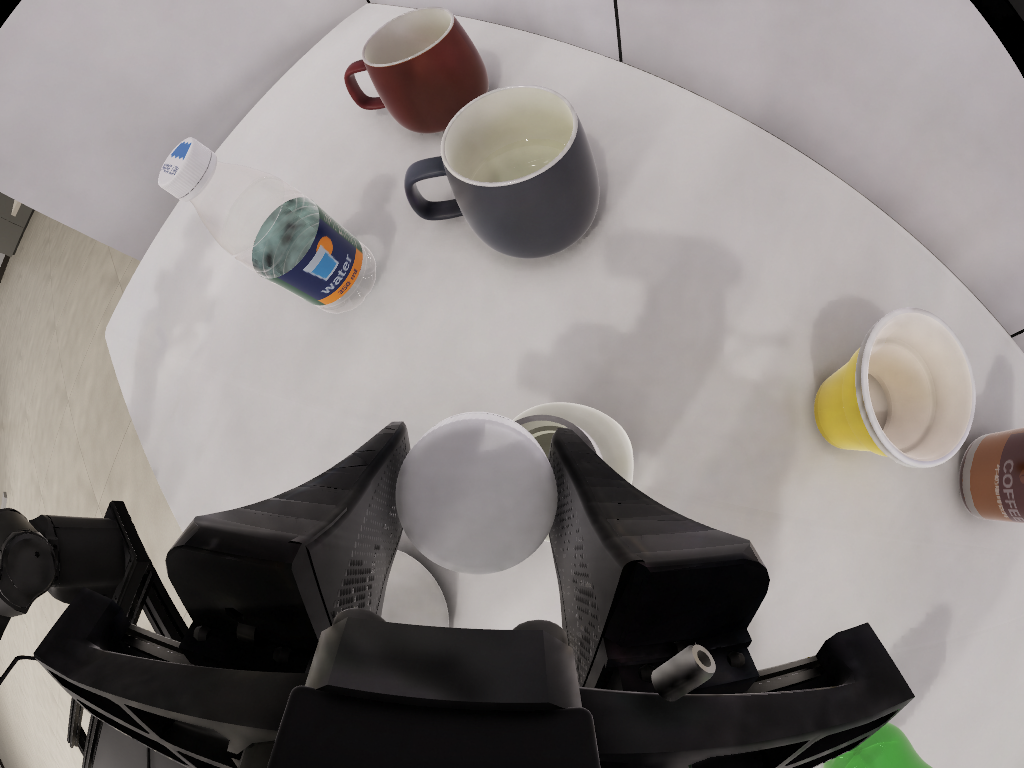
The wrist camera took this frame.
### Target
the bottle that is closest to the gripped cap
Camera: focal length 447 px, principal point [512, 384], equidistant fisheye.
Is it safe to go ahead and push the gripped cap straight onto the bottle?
No. Swing the gripped cap's rear end 16.5° left and 11.9° toward the top of the picture, pivoting on its leading end. Shift the gripped cap 15.3 mm right and 2.7 mm toward the top of the picture. Then push it straight on.
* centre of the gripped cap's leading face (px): [478, 483]
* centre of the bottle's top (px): [540, 473]
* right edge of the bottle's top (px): [601, 472]
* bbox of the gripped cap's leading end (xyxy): [406, 411, 550, 551]
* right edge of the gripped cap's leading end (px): [550, 479]
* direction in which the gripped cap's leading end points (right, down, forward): [-0.05, -0.01, 1.00]
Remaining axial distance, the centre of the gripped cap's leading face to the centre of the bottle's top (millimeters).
Hard to tell when looking along the axis: probably 4 to 17 mm. A look from the side would settle it.
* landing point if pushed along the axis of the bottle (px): [487, 483]
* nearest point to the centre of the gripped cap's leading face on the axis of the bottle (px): [534, 474]
